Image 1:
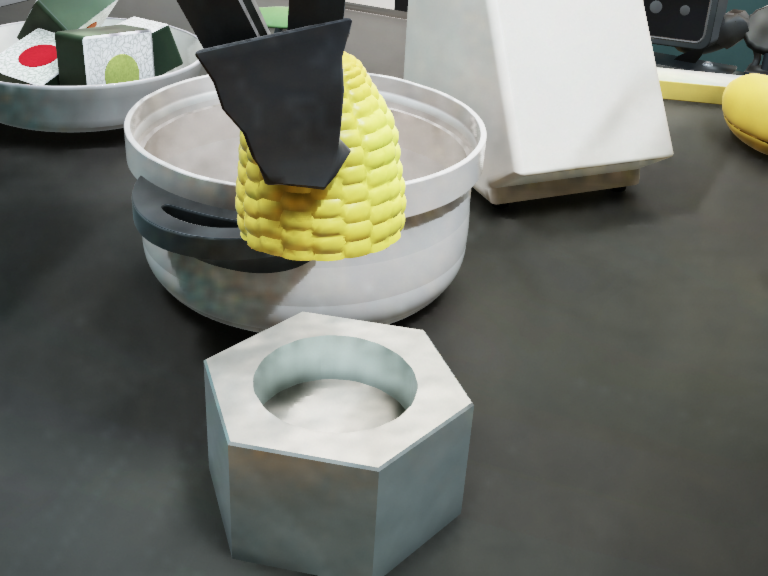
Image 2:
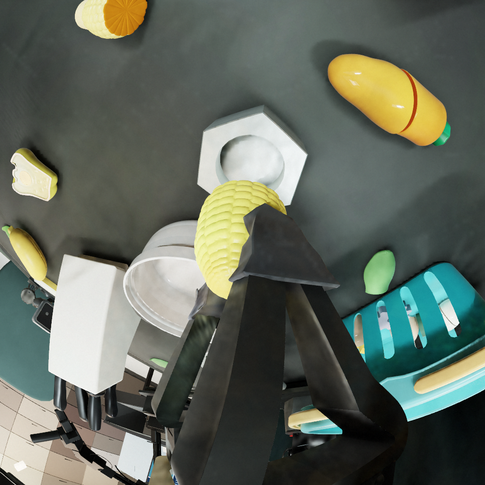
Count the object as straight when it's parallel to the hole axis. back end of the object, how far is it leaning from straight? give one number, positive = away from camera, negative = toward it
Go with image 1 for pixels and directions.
+5°
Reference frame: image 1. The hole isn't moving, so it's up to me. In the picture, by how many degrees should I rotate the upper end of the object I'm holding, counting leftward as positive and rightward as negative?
-3°
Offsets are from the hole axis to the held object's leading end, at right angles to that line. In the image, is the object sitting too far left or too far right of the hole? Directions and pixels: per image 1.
Left
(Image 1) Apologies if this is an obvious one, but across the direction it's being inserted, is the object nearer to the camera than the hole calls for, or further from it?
further
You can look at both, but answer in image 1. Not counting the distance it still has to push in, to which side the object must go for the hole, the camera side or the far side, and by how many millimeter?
To the camera side, 6 mm.
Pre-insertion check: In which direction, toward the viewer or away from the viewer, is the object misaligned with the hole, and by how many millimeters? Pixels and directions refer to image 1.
Away from the viewer, 6 mm
